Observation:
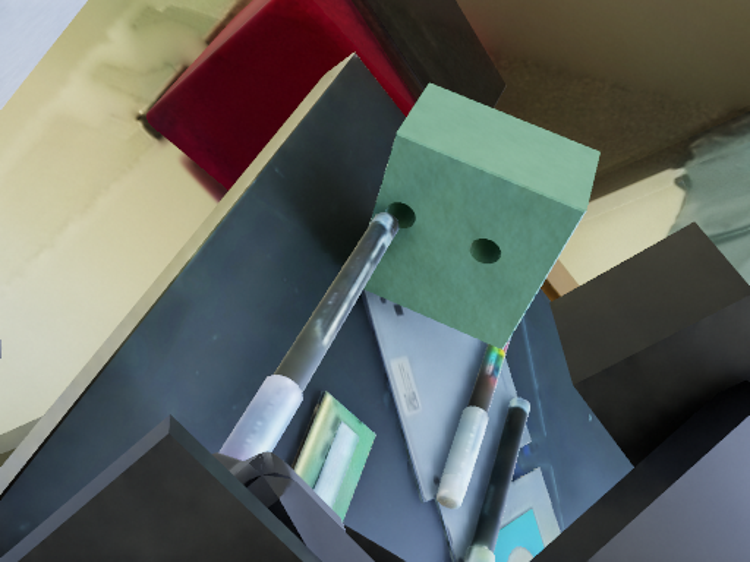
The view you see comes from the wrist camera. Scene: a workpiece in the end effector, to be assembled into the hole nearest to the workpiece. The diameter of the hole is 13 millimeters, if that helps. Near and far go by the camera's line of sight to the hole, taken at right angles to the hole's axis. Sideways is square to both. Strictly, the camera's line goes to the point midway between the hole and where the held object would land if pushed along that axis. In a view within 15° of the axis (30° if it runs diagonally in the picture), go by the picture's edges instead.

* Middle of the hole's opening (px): (400,215)
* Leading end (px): (386,222)
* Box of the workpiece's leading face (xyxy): [374, 211, 399, 234]
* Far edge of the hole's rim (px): (394,225)
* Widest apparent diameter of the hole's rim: 32 px
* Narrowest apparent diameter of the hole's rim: 24 px
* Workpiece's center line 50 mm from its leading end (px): (340,298)
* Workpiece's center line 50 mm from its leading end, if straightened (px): (340,304)
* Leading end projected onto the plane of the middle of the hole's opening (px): (389,218)
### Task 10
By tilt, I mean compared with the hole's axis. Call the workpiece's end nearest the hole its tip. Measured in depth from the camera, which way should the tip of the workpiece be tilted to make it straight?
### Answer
Toward the camera
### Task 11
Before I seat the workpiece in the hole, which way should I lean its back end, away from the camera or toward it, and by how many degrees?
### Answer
Away from the camera, by 3 degrees.
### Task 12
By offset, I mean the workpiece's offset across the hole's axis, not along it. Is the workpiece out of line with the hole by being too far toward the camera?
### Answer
No
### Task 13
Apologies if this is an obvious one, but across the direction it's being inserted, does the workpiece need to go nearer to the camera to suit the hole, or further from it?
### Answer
nearer
